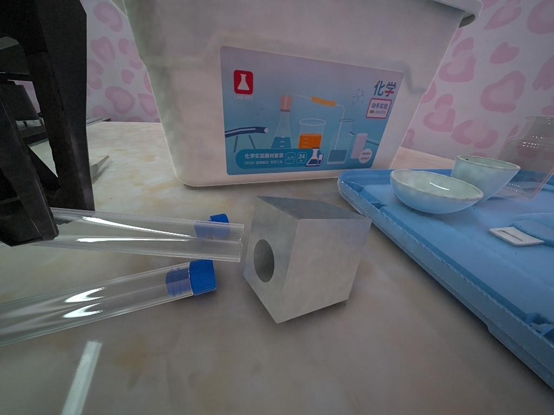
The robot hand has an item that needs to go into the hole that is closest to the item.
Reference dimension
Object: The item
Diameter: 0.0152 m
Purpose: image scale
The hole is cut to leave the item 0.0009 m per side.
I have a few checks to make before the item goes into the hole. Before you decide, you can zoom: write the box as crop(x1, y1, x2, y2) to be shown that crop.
crop(100, 110, 330, 340)
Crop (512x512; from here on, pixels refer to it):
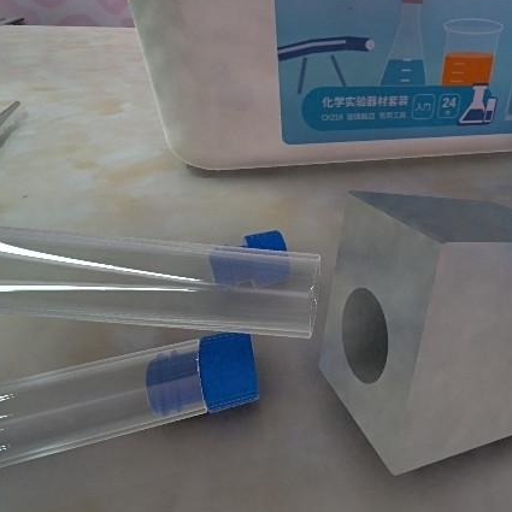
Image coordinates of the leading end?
(315, 295)
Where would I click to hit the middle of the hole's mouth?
(362, 334)
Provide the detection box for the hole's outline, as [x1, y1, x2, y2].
[341, 287, 388, 384]
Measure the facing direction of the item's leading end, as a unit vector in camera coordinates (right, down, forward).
[0.99, 0.10, 0.09]
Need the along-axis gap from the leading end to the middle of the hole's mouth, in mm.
6.9 mm
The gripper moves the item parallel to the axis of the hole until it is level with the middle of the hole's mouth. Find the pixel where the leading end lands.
(348, 293)
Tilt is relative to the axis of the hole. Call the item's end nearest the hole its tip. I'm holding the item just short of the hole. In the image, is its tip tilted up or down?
Down
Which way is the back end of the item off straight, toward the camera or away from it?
Away from the camera, by 27°.
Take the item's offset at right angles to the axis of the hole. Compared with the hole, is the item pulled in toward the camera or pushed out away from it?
Pushed out
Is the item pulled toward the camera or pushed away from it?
pushed
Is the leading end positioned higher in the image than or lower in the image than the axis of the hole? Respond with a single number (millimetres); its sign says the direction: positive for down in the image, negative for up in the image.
-7.8
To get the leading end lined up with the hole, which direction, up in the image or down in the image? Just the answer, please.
down
